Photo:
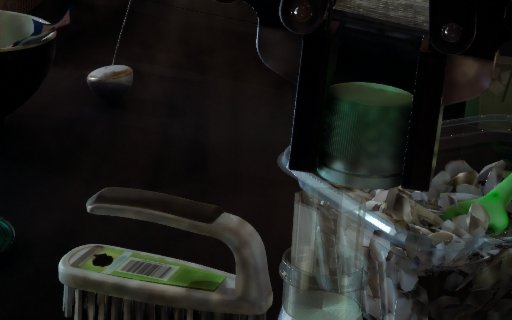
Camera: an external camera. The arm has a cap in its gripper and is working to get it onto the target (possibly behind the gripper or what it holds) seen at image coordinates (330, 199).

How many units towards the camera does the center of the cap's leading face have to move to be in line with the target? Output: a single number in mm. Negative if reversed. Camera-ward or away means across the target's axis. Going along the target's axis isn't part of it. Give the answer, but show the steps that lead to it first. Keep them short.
Leading end at (362, 173), target at (330, 199)
Gap along the axis ≈ 7.7 mm
Pushed straight on, it lands at (359, 200)
Its miss has a component of 2.1 px farther from the camera
Scale that way ≈ 1.31 px/mm
Offset = 2.1 / 1.31 = 1.6 mm
So: 1.6

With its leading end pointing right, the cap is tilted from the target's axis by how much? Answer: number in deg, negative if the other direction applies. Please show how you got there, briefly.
Leading end at (362, 173)
20 mm back along its center line: (370, 103)
If it were straight, that would be at (368, 103)
The difference has a component of 2.0 px right
At about 3.77 px/mm, that's 2.0 / 3.77 = 0.5 mm
Its top leans asin(0.5 / 20) = 1° that way, so its leading end points left
So: -1

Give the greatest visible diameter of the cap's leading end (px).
91 px

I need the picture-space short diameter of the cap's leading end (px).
30 px

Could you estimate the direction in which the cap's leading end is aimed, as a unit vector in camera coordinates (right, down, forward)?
[-0.08, 0.94, 0.32]

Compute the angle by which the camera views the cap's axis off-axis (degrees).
71°
